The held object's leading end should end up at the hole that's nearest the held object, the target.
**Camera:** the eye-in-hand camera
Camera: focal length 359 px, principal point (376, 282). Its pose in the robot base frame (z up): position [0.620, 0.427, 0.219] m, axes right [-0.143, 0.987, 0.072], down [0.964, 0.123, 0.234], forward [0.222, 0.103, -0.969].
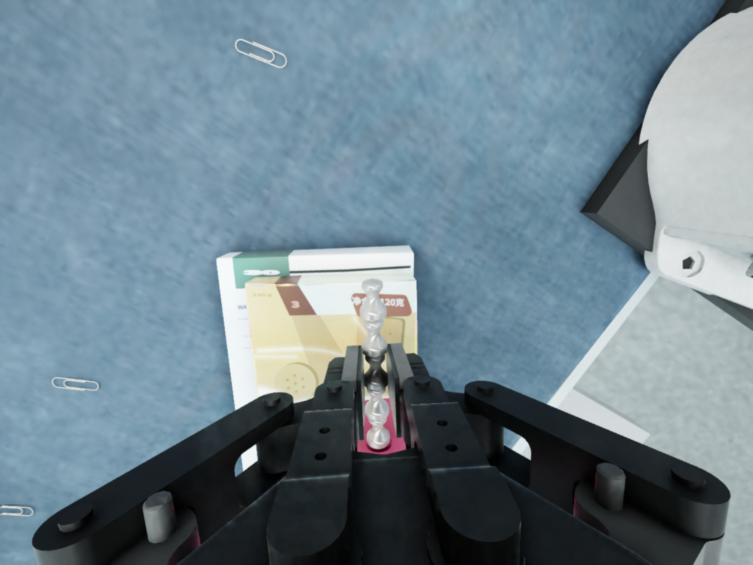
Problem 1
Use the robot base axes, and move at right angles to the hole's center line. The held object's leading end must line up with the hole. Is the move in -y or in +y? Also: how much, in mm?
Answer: 0 mm
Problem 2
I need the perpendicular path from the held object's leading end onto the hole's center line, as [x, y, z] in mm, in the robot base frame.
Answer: [0.0, 0.2, 0.3]
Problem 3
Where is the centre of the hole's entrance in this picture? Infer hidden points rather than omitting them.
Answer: (379, 443)
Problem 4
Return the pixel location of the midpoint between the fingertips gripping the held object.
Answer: (375, 372)
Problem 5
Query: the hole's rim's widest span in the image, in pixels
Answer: 26
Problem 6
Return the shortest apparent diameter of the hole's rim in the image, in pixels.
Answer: 18
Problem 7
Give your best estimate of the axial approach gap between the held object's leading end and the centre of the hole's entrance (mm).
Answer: 1
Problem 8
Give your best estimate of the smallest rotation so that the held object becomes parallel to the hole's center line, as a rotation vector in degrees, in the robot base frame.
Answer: [1, -6, 0]
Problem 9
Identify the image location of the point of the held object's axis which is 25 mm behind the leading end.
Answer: (376, 396)
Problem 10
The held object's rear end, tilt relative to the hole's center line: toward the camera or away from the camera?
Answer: Toward
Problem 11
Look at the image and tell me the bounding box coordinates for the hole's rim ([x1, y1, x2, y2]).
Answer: [365, 434, 392, 452]
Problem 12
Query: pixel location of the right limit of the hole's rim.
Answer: (392, 442)
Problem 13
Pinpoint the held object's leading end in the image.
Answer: (378, 441)
